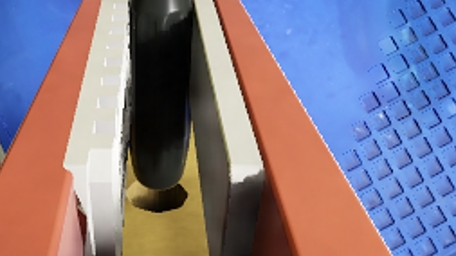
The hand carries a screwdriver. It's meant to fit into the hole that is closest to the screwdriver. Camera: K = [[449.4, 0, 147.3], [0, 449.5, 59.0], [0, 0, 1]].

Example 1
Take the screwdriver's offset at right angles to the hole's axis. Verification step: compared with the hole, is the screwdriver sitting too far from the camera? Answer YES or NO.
NO

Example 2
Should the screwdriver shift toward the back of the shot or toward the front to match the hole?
Toward the back

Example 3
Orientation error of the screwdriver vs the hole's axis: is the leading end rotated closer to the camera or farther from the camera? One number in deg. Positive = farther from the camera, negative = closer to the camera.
+14

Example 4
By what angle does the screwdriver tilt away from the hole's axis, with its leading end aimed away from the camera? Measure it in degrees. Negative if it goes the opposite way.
+14

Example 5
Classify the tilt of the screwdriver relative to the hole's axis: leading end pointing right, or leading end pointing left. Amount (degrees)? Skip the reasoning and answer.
1 degree right
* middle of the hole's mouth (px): [156, 193]
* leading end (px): [158, 177]
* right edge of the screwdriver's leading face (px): [182, 177]
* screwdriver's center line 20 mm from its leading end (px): [159, 92]
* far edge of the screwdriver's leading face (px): [158, 160]
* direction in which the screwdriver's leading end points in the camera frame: [0.00, 0.87, 0.49]
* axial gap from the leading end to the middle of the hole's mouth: 5.4 mm
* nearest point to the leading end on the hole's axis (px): [157, 170]
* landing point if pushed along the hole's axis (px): [157, 201]
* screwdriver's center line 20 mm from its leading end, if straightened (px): [161, 80]
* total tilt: 14 degrees
